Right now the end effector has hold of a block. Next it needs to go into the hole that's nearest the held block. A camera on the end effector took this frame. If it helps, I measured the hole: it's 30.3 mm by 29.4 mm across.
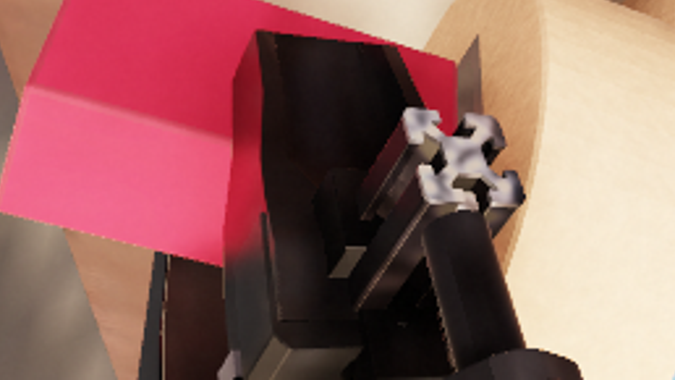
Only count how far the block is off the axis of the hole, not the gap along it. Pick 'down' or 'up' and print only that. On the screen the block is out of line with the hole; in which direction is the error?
down

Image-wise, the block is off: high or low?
Low

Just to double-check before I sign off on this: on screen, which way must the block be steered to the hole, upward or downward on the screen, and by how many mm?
Upward, 1 mm

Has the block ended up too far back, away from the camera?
No

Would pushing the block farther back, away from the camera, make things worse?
No
